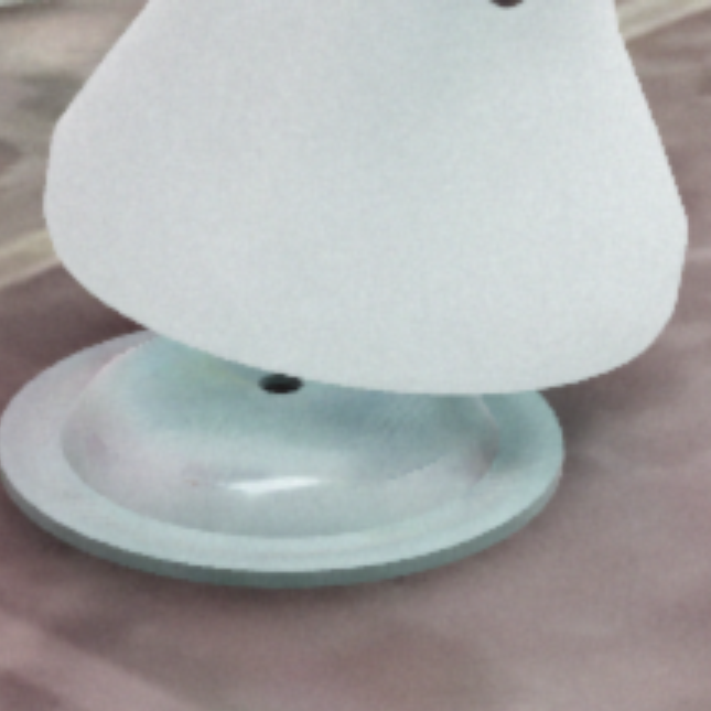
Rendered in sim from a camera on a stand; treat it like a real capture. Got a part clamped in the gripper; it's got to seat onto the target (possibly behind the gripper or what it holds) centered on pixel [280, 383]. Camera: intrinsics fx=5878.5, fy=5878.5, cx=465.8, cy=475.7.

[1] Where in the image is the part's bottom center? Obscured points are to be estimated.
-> (358, 263)
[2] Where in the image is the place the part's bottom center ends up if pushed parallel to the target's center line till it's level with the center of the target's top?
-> (357, 312)
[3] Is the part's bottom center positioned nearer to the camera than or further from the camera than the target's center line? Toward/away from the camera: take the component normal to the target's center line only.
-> Further
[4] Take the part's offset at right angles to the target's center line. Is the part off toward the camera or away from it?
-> away
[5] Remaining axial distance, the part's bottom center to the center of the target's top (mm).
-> 4.9 mm
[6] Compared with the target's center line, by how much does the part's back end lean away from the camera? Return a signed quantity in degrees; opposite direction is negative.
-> 3
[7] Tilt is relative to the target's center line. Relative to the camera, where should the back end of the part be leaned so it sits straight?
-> Toward the camera
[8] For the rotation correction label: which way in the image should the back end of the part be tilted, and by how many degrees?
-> Left, 7°
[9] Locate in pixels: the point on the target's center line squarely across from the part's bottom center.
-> (280, 334)
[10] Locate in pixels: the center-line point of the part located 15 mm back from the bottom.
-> (382, 110)
